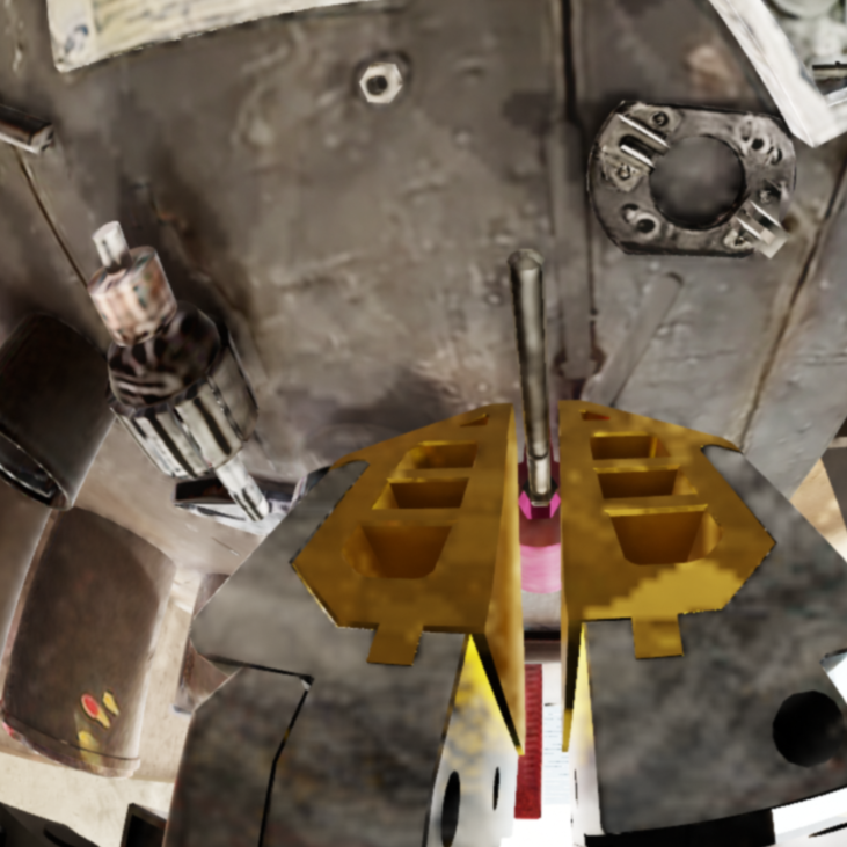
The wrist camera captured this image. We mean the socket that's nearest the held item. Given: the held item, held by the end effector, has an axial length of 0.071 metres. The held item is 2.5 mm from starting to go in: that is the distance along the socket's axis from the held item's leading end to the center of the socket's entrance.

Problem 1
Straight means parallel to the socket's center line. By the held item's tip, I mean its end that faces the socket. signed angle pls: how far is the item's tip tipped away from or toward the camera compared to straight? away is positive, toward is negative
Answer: +5°
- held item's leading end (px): [540, 495]
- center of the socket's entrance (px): [539, 501]
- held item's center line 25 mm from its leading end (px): [537, 442]
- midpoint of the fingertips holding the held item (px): [536, 418]
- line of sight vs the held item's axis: 25°
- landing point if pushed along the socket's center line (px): [540, 500]
